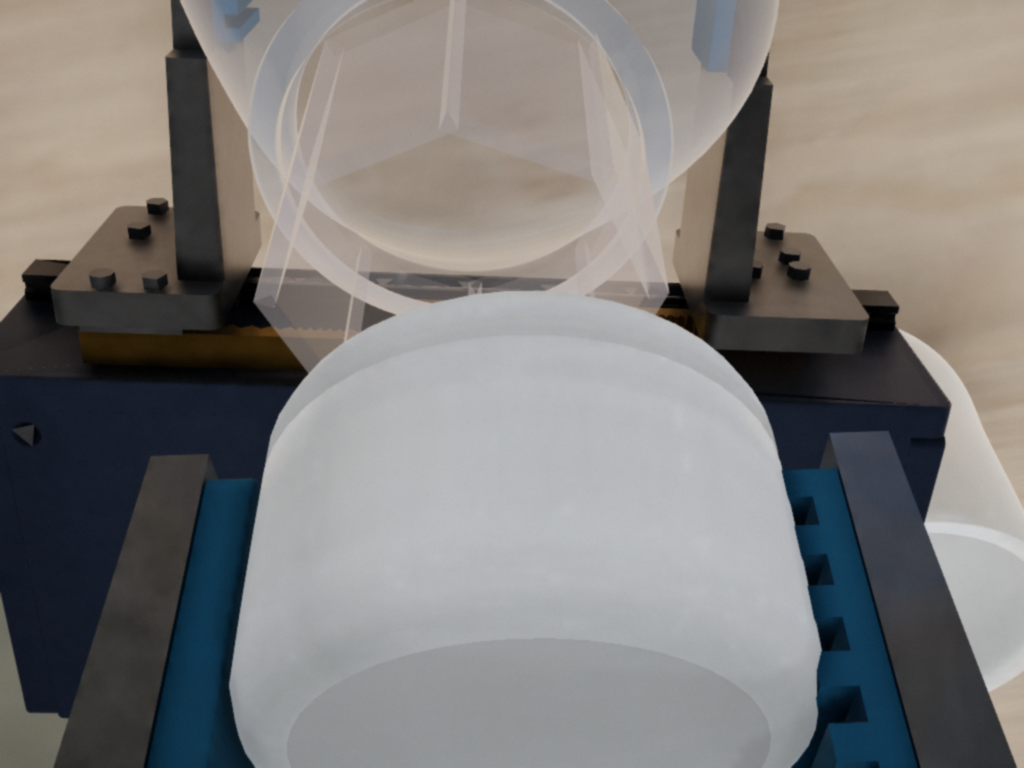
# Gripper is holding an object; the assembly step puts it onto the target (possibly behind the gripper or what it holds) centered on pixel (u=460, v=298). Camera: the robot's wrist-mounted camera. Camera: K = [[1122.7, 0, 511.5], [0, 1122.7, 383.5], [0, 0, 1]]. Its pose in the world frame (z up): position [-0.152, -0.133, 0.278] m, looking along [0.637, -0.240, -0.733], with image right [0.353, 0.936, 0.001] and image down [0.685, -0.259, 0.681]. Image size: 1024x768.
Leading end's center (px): [520, 449]
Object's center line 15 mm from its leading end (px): [525, 648]
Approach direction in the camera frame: [0.00, -0.68, 0.73]
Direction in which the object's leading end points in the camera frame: [-0.02, -0.74, 0.68]
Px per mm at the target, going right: 15.0
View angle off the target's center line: 39°
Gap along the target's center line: 6.3 mm
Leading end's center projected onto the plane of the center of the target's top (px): [520, 385]
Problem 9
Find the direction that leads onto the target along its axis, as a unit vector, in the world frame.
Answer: [0.00, 0.00, -1.00]
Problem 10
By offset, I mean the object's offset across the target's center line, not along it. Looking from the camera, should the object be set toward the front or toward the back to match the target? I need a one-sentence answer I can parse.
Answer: It should be set toward the front.
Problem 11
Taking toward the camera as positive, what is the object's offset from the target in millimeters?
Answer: -7.8 mm
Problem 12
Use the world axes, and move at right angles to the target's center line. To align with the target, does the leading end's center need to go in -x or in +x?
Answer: -x
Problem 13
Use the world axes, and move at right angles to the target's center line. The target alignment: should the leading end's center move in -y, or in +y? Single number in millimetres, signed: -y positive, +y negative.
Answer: 1.0
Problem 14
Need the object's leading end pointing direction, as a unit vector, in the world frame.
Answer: [-0.08, 0.01, -1.00]
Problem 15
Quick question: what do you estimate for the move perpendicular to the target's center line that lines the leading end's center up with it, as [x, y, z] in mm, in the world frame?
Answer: [-8.9, -1.0, 0.0]
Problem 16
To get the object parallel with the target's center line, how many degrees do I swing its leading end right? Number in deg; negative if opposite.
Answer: 1
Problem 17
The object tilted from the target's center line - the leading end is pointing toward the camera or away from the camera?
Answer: Toward
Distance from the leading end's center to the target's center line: 8.9 mm
